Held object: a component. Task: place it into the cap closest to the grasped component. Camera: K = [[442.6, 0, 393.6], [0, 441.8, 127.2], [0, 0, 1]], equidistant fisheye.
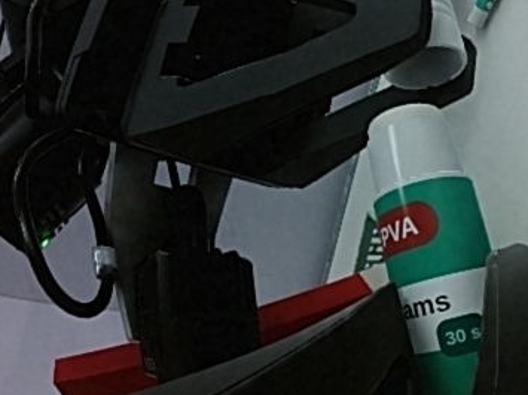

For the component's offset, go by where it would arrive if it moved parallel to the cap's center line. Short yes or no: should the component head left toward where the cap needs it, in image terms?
No
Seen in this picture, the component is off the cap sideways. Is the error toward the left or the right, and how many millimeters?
Toward the left, 6.7 mm
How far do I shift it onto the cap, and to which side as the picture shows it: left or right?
6.7 mm to the right
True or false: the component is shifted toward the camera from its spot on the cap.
True
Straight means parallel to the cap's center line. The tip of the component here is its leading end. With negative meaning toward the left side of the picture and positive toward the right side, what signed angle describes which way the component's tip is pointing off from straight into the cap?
-4°
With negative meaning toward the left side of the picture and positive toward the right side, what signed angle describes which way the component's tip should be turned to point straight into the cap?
+4°
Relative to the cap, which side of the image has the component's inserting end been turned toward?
Left
